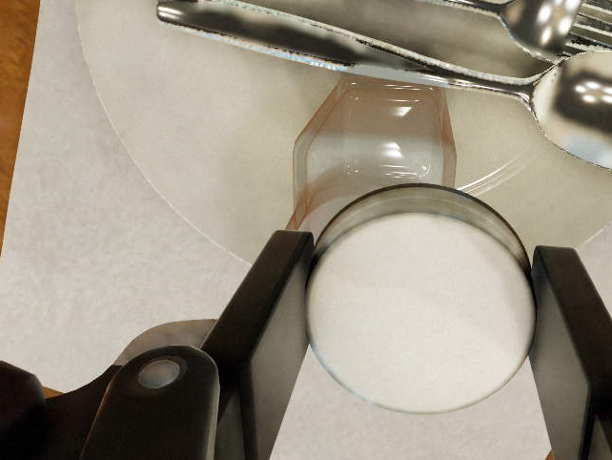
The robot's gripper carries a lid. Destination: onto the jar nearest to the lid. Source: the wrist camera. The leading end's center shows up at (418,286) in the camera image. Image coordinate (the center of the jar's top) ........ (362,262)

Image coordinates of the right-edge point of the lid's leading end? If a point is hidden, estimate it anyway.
(530,301)

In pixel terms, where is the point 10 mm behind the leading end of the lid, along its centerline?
(417,315)

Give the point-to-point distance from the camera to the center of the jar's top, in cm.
12.5 cm

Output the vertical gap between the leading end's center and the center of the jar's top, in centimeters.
1.29 cm

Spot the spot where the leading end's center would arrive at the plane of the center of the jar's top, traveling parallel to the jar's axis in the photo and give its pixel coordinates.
(418,254)

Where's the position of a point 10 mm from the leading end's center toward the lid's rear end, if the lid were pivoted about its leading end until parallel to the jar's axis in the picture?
(417,316)

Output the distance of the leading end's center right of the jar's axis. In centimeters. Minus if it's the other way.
+1.21

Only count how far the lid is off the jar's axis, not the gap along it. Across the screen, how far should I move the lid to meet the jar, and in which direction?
12.1 mm to the left

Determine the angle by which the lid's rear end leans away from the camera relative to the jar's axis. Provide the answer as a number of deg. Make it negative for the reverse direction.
-1

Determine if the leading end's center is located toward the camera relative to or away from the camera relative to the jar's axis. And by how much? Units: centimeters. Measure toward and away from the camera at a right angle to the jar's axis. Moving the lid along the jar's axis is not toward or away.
toward, 0.37 cm

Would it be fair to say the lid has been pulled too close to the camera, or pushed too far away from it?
pulled
